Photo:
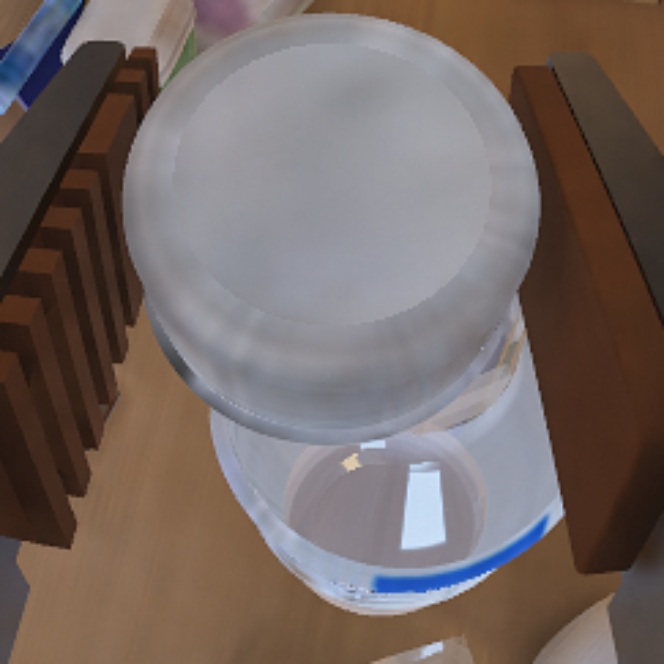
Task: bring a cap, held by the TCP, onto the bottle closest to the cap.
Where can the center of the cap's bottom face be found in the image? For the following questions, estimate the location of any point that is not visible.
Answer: (328, 265)
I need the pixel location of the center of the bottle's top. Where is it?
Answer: (426, 301)
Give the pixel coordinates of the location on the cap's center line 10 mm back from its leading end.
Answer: (330, 216)
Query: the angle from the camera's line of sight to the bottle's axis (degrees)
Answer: 23
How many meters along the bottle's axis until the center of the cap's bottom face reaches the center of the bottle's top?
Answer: 0.022 m
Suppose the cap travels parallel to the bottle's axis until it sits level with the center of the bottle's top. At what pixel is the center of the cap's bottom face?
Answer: (335, 351)
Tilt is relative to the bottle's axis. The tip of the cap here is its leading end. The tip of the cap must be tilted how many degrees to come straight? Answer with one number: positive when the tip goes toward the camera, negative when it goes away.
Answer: +4°
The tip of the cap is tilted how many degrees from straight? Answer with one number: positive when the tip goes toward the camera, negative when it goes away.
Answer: -4°
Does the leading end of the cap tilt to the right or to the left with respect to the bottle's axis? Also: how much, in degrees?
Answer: 3° left
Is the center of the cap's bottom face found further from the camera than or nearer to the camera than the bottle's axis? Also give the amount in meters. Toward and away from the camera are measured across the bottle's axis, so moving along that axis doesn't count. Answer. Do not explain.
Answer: 0.006 m nearer
